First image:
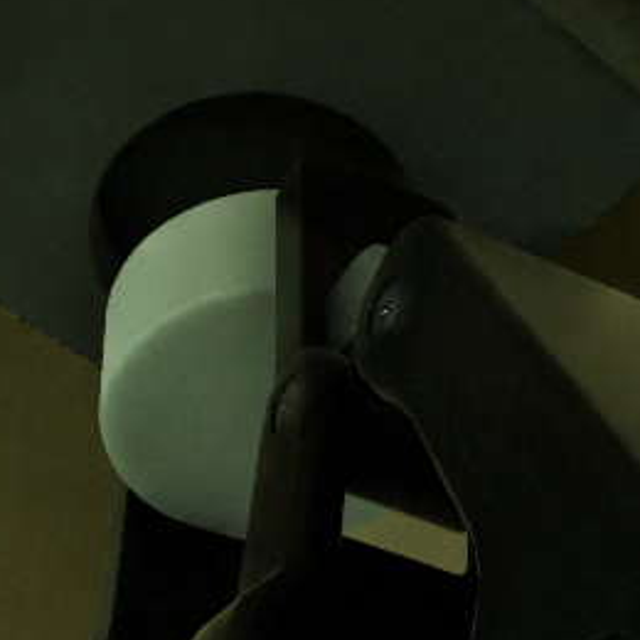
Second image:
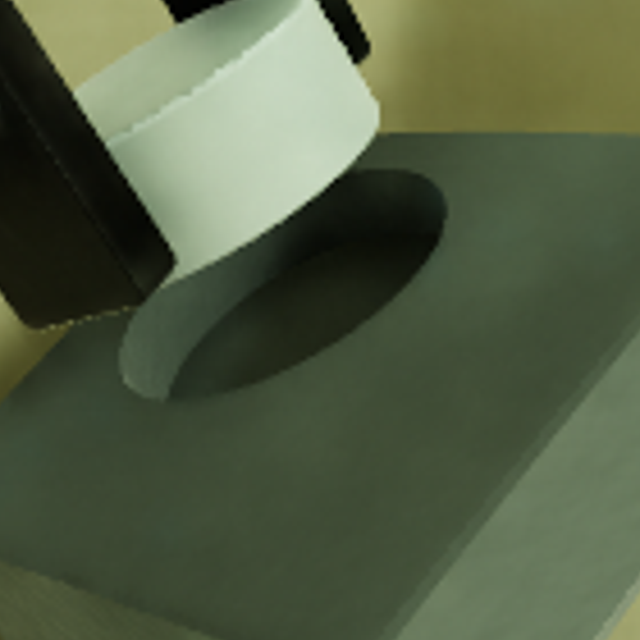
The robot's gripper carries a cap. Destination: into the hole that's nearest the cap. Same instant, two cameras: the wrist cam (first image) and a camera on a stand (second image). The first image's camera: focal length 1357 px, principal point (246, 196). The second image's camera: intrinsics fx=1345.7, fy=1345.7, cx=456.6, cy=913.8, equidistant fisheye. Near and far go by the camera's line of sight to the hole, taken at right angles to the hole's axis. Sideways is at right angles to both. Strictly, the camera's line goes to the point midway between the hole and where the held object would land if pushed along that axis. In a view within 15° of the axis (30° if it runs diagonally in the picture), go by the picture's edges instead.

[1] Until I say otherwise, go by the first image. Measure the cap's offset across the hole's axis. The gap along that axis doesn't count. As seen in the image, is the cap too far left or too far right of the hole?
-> Too far right

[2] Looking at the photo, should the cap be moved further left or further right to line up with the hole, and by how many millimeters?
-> Further left, 2.8 mm

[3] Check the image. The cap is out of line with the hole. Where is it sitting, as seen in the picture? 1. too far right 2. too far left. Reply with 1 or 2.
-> 1

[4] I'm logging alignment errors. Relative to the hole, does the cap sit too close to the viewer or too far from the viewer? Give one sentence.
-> It sits too far from the viewer.

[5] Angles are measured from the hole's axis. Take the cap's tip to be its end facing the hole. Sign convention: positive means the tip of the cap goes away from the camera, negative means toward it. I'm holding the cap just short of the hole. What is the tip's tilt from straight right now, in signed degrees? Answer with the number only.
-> -5

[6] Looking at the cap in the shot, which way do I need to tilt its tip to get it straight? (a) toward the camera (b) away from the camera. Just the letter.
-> b

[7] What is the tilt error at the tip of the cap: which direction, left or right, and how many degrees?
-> Left, 2°

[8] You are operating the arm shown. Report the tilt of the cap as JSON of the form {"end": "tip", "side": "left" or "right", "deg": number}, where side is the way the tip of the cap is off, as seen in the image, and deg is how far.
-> {"end": "tip", "side": "left", "deg": 2}
